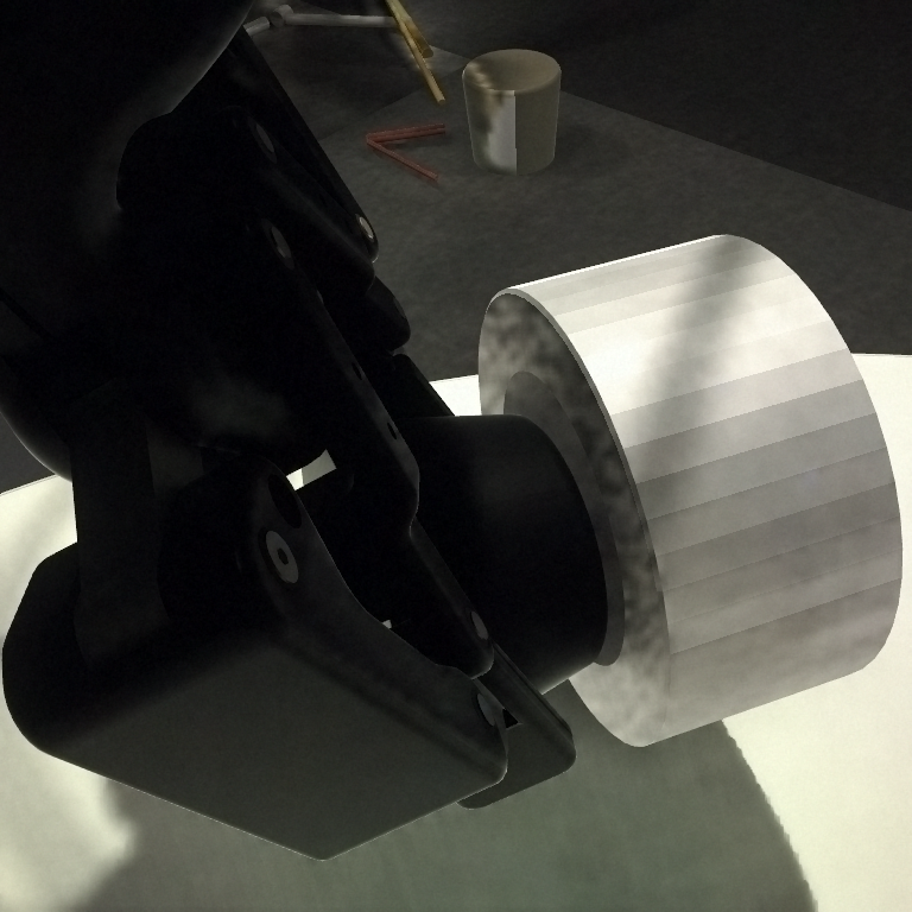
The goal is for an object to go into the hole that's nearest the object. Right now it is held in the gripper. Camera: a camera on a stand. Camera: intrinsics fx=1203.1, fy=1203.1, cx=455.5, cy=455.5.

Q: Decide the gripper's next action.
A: Swing the object's rear end 3 degrees to the far side, pivoting on its leading end. Shift the object 3 mm toward the top of the picture and 8 mm to the far side. Then slide it straight in.
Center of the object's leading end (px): (550, 538)
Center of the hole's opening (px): (558, 518)
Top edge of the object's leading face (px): (512, 414)
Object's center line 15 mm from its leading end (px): (474, 561)
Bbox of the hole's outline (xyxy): [503, 371, 624, 665]
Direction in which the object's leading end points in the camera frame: [0.93, -0.26, 0.26]
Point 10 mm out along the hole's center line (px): (509, 533)
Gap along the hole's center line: 5 mm
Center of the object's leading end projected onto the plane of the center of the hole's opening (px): (574, 530)
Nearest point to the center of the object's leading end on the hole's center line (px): (535, 525)
